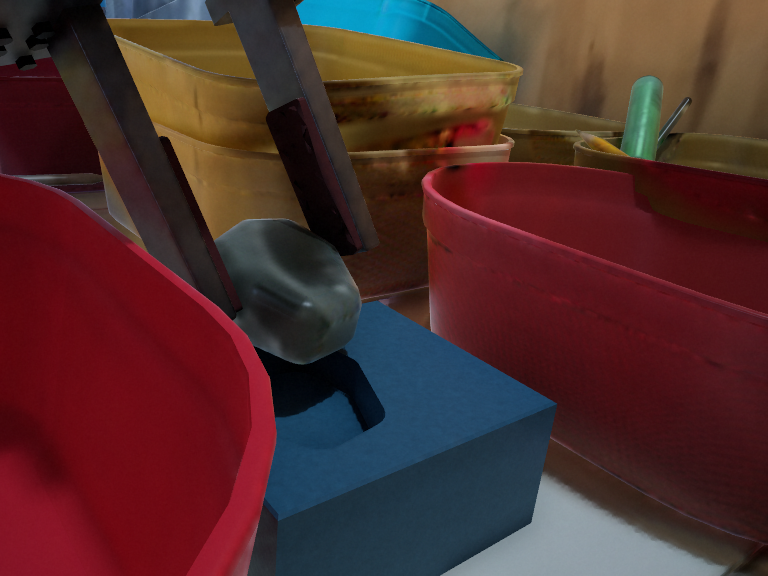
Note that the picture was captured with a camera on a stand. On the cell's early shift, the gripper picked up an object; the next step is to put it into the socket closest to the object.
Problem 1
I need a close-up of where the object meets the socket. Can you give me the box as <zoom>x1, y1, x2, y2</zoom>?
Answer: <zoom>160, 130, 510, 480</zoom>
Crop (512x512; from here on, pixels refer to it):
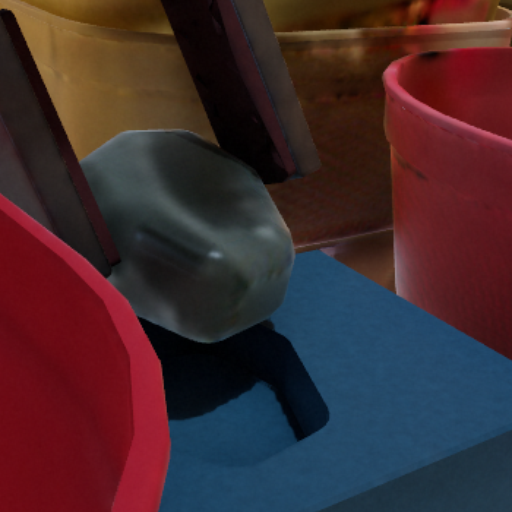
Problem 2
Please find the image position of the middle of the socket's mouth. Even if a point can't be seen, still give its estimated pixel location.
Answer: (206, 372)
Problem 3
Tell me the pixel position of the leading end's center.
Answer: (177, 268)
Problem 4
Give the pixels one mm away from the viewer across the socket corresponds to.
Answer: 3.3
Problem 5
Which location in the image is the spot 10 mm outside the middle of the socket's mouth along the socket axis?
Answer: (210, 312)
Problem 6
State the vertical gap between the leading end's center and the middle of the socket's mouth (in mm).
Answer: 6.1 mm
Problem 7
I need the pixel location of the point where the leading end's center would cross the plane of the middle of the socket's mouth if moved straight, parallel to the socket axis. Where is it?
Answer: (175, 300)
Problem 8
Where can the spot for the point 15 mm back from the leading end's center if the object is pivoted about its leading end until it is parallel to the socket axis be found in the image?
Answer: (180, 185)
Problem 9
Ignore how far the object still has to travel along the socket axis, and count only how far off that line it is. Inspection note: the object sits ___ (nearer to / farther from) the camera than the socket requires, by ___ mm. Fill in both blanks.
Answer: Farther from, 24.6 mm
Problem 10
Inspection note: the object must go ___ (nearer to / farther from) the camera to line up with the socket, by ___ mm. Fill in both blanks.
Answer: Nearer to, 24.6 mm
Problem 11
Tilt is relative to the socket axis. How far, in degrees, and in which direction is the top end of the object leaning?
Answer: 8° to the right
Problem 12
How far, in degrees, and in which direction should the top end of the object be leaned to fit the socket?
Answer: 8° to the left
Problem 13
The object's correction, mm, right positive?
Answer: 5.5 mm
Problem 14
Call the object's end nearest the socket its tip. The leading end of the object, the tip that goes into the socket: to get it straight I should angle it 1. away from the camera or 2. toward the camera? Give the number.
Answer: 2
